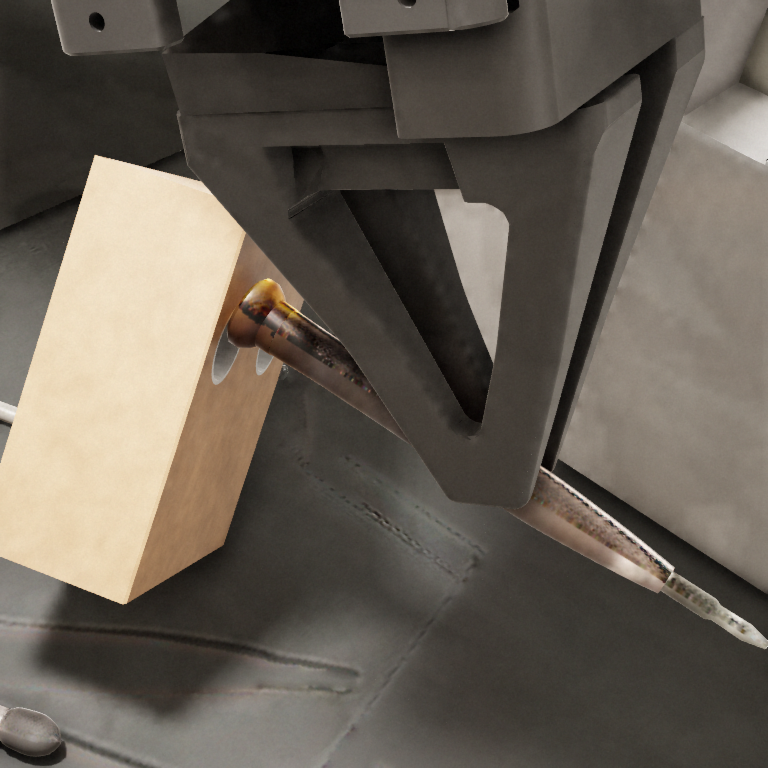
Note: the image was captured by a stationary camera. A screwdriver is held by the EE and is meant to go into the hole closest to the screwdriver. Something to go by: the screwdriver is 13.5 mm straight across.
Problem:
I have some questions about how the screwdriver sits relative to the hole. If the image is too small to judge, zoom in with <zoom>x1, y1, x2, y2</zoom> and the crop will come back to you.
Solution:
<zoom>180, 180, 440, 440</zoom>
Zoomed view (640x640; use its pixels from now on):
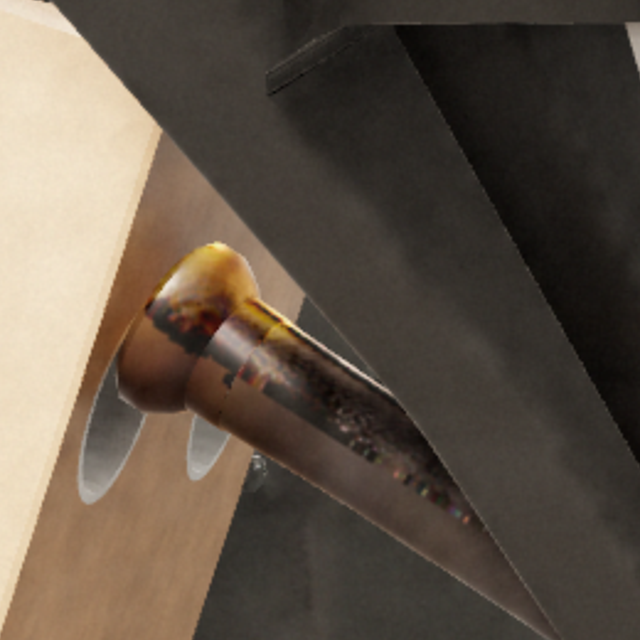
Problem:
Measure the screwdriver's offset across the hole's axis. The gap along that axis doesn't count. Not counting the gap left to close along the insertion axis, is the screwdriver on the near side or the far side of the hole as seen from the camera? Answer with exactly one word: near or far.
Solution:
near
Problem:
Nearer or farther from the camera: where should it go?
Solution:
farther
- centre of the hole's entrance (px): [123, 401]
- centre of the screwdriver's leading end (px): [158, 312]
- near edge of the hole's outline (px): [98, 394]
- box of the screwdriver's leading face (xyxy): [102, 232, 213, 391]
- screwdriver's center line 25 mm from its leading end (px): [438, 494]
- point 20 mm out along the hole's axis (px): [371, 490]
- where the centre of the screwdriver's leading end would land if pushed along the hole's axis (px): [139, 305]
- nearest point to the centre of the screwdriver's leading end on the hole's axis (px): [142, 408]
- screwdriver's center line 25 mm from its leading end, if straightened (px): [476, 425]
